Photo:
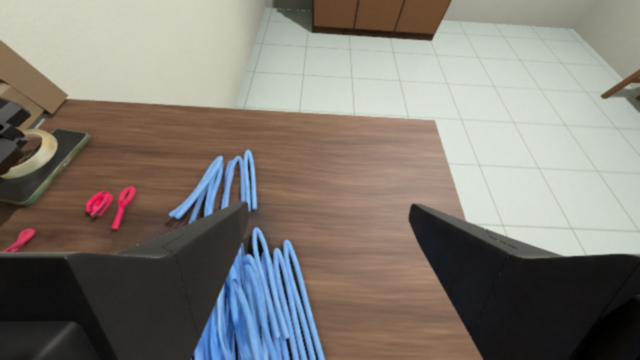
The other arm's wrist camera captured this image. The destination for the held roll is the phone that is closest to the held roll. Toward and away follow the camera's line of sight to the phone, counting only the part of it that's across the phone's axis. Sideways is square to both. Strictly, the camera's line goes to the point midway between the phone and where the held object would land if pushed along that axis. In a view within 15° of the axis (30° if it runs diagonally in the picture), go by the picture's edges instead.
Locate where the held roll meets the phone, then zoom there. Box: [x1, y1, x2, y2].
[0, 100, 150, 250]
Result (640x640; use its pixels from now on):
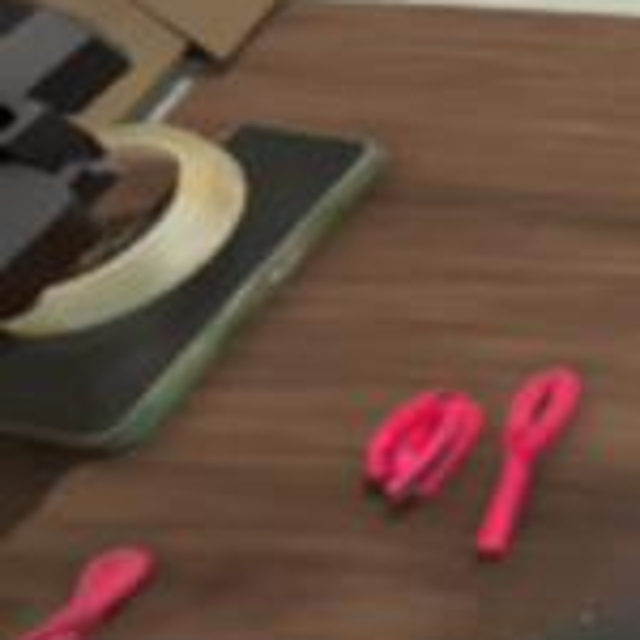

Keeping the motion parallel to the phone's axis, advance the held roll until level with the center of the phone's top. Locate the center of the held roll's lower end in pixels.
[168, 259]

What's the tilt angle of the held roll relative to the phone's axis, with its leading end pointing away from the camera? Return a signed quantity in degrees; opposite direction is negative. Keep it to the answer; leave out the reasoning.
-0.8

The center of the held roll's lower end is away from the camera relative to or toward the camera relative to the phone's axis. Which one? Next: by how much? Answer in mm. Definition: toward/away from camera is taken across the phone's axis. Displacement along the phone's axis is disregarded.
Hard to tell from this view: somewhere between 3 mm toward and 8 mm away. I'd look again from closer, or from another side.

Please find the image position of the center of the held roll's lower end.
[114, 233]

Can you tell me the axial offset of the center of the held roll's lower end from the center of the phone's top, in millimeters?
21 mm

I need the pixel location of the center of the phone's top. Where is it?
[175, 265]

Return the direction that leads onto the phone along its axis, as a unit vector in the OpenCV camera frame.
[-0.05, 0.47, 0.88]

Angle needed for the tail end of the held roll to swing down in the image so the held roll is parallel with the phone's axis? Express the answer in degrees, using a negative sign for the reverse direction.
-1.0

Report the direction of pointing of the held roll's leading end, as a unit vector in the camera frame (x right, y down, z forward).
[-0.03, 0.46, 0.89]
